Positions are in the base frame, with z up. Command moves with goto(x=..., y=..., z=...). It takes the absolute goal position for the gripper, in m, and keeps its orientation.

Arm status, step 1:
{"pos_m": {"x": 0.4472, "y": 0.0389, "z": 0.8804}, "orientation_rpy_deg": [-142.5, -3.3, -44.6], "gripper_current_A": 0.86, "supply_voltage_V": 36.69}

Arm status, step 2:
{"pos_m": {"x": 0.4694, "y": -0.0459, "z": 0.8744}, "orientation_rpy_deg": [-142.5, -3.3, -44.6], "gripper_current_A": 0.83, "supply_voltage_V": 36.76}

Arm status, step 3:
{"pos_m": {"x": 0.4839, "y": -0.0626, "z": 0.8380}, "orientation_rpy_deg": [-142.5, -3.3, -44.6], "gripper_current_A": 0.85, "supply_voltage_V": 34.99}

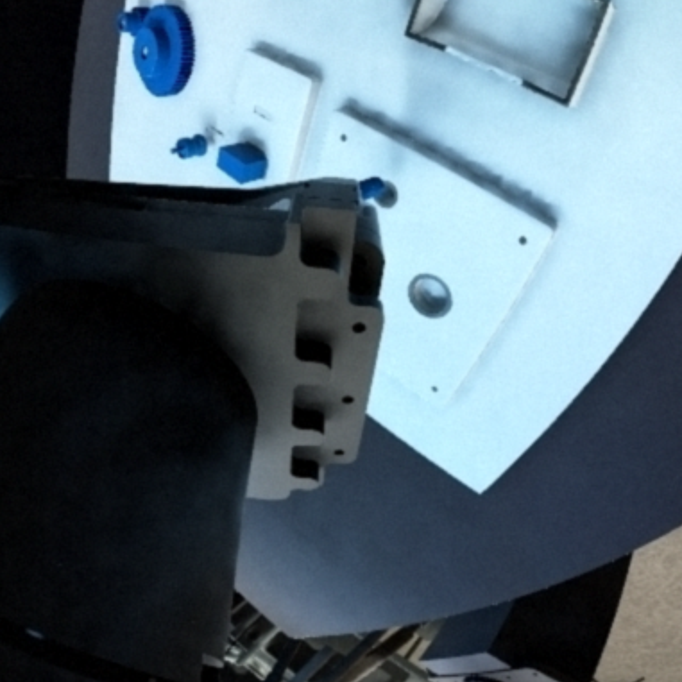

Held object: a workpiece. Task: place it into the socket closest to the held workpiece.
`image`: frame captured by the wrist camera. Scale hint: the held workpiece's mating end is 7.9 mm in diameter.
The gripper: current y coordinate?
-0.0626
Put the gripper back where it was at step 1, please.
goto(x=0.4472, y=0.0389, z=0.8804)
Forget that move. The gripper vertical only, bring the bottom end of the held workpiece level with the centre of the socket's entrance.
goto(x=0.4839, y=-0.0626, z=0.8271)
